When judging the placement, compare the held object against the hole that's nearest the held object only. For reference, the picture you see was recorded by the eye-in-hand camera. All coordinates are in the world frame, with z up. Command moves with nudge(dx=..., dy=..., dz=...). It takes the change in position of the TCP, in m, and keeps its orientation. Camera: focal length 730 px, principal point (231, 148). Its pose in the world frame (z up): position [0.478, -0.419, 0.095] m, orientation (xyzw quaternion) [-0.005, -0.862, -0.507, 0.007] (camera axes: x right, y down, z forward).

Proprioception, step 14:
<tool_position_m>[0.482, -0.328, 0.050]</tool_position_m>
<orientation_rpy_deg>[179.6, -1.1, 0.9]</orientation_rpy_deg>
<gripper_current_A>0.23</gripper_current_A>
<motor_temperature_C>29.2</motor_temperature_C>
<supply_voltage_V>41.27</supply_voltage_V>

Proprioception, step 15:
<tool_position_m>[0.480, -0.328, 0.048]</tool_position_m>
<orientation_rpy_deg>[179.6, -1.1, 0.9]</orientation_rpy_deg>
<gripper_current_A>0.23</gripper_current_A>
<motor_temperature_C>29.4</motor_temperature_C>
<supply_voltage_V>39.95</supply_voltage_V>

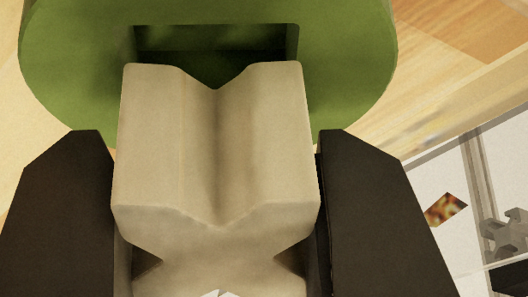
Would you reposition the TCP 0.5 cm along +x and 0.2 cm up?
nudge(dx=0.005, dy=0.000, dz=0.002)

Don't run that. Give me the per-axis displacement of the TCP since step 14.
[-0.002, 0.000, -0.002]
